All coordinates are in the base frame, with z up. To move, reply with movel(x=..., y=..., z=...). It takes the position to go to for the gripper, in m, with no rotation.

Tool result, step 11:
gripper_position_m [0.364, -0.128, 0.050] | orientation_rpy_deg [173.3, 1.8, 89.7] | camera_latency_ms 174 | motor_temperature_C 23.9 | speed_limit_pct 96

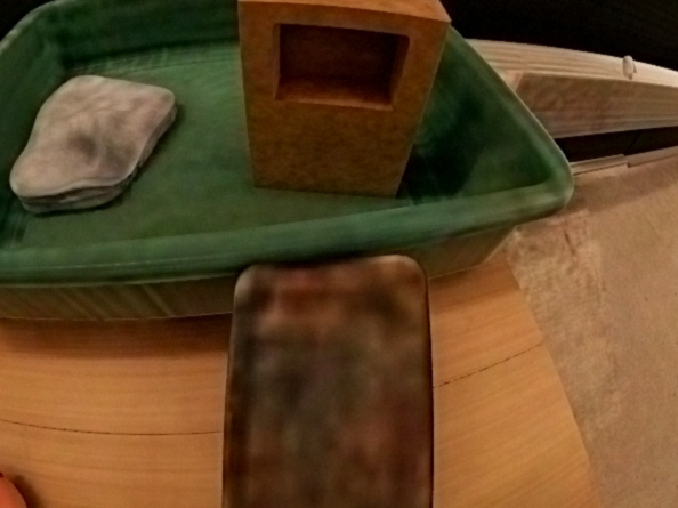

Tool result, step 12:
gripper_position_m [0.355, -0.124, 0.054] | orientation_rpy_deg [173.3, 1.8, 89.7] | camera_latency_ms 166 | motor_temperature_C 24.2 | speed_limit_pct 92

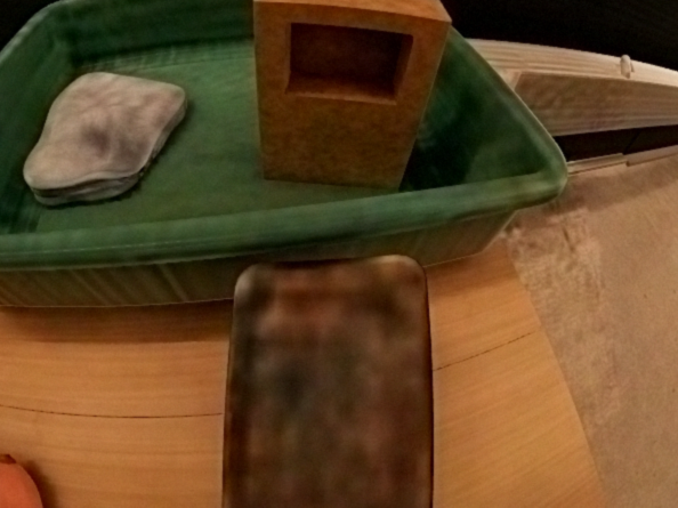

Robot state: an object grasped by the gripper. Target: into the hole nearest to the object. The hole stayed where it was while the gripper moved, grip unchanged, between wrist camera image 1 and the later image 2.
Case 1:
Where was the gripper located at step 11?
[0.364, -0.128, 0.050]
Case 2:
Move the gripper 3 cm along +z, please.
movel(x=0.355, y=-0.124, z=0.084)
